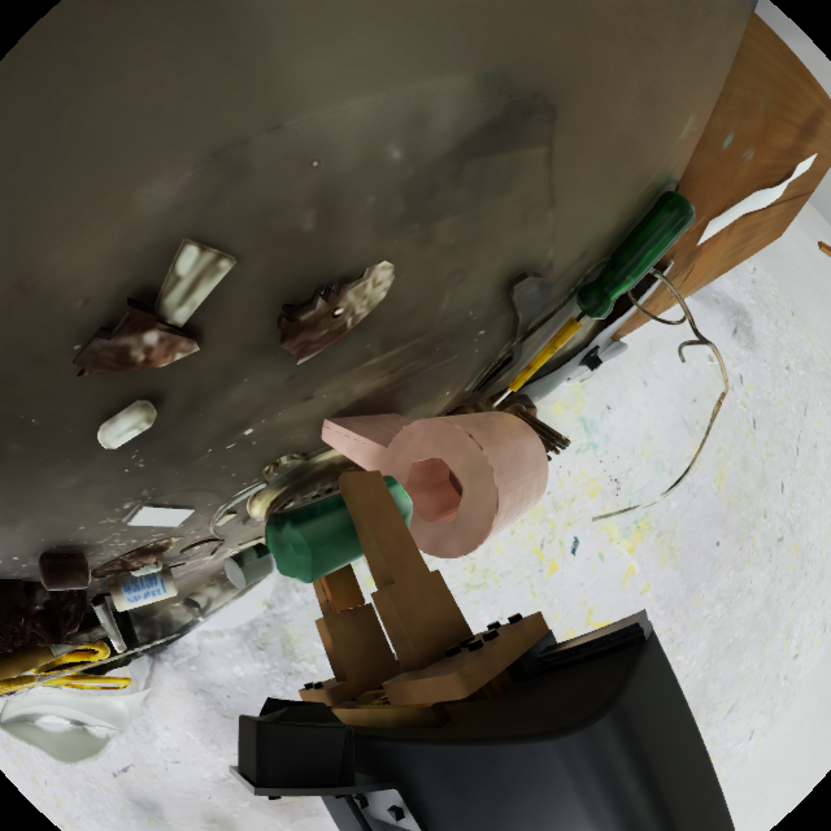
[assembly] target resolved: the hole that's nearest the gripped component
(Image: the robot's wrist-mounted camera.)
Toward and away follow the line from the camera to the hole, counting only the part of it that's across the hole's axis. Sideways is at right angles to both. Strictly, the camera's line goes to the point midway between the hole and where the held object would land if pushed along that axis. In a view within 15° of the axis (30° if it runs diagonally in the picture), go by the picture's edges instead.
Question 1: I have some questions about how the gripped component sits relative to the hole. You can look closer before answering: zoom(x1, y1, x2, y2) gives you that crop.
zoom(170, 310, 520, 660)
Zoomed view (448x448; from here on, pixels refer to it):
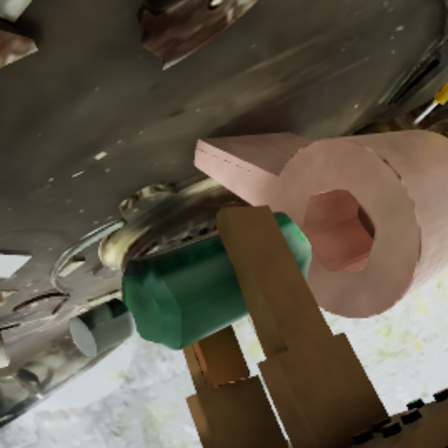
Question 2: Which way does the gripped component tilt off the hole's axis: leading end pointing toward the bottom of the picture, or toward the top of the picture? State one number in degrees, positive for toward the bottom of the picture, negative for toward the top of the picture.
-4.4
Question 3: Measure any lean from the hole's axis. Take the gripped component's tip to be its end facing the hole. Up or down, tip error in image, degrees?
Up 4.4°
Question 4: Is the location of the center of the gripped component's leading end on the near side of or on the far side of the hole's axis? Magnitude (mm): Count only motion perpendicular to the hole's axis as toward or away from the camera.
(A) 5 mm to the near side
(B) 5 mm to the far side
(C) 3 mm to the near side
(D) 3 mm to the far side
C
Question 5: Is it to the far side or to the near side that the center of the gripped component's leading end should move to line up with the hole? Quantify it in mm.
Far side, 3 mm
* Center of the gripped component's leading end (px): (286, 247)
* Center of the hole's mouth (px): (336, 231)
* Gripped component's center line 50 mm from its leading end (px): (141, 310)
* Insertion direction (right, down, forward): [0.63, -0.06, 0.77]
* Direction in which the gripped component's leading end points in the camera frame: [0.60, -0.13, 0.79]
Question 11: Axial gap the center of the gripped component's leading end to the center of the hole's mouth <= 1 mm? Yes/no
No
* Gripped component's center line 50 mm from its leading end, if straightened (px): (135, 294)
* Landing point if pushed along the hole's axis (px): (341, 228)
